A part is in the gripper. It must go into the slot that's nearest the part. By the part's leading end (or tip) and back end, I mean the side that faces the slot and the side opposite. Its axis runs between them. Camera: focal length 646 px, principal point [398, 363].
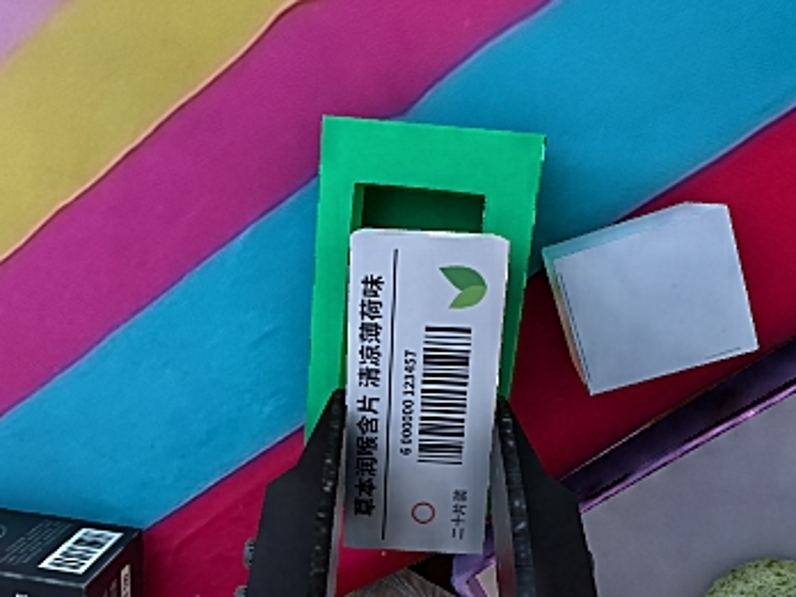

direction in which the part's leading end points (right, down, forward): [0.03, -0.24, 0.97]
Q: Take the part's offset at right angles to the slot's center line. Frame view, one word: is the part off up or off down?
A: down
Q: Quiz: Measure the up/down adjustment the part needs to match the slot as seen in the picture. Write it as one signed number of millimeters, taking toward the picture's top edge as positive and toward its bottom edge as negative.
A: +9.9 mm
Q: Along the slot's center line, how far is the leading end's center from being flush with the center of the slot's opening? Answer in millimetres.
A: Can't tell exactly when looking along the axis: roughly 2 to 21 mm. A look from the side would help.
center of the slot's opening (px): [405, 329]
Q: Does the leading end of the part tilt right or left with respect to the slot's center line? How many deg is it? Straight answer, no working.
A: left, 5°
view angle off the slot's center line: 14°
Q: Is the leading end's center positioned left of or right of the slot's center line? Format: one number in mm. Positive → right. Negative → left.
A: 4.8
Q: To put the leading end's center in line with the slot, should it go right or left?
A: left
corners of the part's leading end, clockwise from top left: [360, 227], [495, 233], [474, 505], [352, 499]
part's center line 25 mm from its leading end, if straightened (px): [410, 404]
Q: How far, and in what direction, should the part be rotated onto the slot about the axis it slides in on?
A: 3 degrees clockwise
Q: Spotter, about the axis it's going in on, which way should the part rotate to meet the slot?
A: Clockwise
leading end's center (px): [420, 373]
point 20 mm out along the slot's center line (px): [396, 346]
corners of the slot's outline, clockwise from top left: [353, 181], [486, 194], [453, 464], [334, 448]
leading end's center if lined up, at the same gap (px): [402, 336]
